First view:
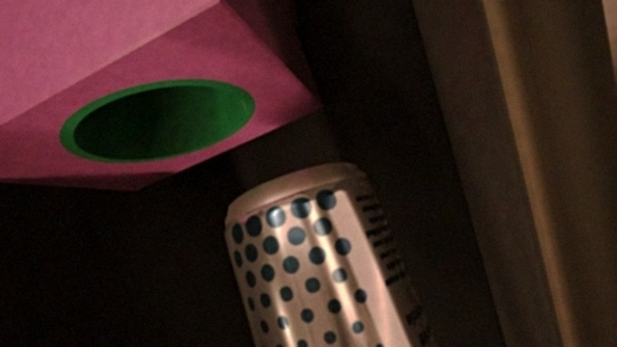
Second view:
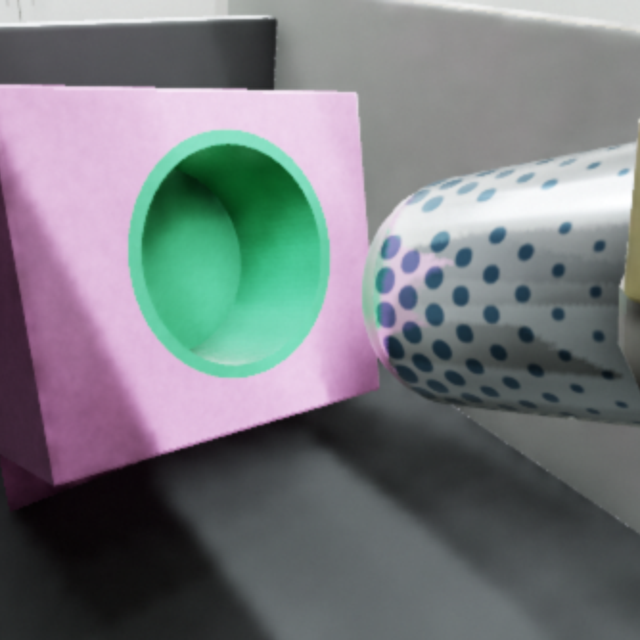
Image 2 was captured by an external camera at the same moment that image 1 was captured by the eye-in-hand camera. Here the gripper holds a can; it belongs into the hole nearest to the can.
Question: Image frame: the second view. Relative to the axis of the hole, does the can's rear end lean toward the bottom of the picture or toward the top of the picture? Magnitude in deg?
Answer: Up, 1 degree
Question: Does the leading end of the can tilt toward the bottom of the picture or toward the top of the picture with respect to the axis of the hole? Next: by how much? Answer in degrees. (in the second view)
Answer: Down, 1 degree
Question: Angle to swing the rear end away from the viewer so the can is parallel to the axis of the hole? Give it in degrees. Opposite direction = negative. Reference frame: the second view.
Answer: 0
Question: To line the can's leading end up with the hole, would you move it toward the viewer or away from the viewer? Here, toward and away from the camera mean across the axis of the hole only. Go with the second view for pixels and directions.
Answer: Toward
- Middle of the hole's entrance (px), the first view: (167, 128)
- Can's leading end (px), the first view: (292, 187)
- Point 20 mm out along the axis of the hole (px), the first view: (182, 181)
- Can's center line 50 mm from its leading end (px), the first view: (342, 334)
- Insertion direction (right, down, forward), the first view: [-0.32, -0.93, 0.19]
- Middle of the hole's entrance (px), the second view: (238, 256)
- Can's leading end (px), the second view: (425, 294)
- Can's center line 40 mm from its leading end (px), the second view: (581, 288)
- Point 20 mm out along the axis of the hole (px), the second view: (287, 252)
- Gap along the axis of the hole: 33.1 mm
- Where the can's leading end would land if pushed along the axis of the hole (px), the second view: (334, 294)
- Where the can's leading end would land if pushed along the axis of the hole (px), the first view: (264, 102)
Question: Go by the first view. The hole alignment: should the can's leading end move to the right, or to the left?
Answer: Left
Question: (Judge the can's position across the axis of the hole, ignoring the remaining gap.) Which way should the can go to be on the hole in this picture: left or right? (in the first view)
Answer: left
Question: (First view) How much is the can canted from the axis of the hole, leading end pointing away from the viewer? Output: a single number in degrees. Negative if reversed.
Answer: 1
